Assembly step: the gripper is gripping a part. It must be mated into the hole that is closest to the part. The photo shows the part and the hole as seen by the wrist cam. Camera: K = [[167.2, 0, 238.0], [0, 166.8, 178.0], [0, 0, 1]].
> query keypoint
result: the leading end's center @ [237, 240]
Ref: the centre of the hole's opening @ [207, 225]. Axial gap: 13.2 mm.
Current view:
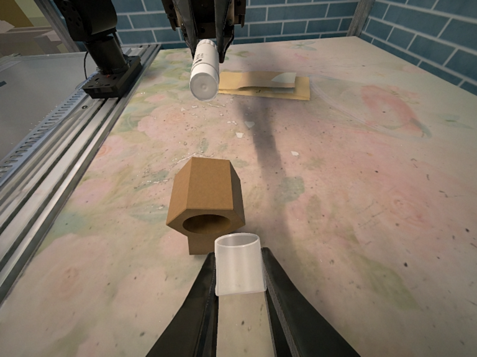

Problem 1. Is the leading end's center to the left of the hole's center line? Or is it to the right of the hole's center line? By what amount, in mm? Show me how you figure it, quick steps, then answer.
Leading end at [237, 240], hole at [207, 225]
Gap along the axis ≈ 13.2 mm
Pushed straight in, it lands at [235, 218]
Its miss has a component of 27.9 px right
Scale that way ≈ 1.58 px/mm
Offset = 27.9 / 1.58 = 17.7 mm
Answer: Right, 17.7 mm

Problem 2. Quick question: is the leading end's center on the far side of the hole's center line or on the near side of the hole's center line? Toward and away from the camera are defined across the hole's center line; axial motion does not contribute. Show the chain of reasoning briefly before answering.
Leading end at [237, 240], hole at [207, 225]
Gap along the axis ≈ 13.2 mm
Pushed straight in, it lands at [235, 218]
Its miss has a component of 4.9 px to the near side
Scale that way ≈ 0.65 px/mm
Offset = 4.9 / 0.65 = 7.5 mm
Answer: Near side
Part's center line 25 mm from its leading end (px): [241, 292]
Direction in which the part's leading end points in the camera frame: [-0.08, -0.81, 0.59]
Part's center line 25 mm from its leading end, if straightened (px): [241, 292]
